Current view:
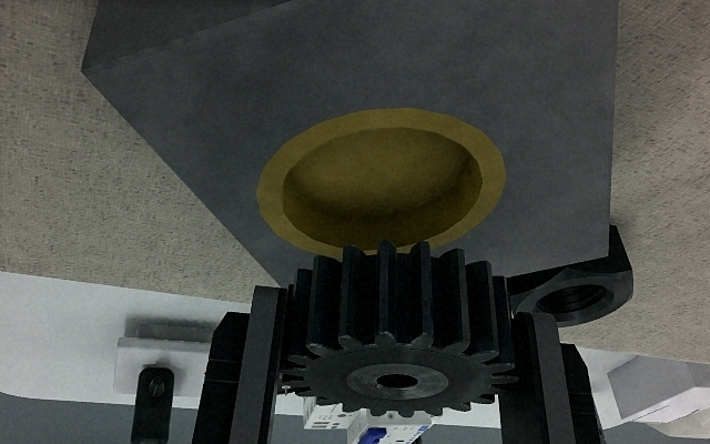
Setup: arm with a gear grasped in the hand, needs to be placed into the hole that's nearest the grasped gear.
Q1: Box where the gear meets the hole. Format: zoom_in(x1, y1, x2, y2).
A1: zoom_in(140, 10, 510, 380)
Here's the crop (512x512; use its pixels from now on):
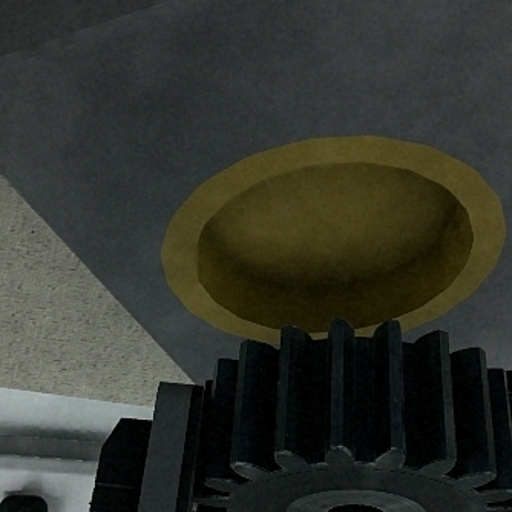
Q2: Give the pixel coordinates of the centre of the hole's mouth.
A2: (334, 258)
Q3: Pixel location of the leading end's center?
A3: (355, 398)
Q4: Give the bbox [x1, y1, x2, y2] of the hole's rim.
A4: [194, 162, 473, 332]
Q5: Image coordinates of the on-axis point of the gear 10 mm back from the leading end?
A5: (355, 454)
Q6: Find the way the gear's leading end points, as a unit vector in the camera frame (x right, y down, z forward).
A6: [0.04, -0.83, 0.56]
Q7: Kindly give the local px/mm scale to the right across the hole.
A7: 5.5
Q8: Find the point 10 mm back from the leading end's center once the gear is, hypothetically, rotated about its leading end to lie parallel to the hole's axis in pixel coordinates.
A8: (362, 454)
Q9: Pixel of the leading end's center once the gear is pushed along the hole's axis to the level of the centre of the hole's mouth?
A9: (339, 265)
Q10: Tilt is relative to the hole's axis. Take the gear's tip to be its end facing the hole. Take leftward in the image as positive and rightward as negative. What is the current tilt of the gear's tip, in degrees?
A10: -6.4°
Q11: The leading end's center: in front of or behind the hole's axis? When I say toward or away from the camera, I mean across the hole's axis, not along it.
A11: behind
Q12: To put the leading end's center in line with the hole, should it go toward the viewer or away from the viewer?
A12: toward
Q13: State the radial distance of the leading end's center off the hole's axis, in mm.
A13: 2.4
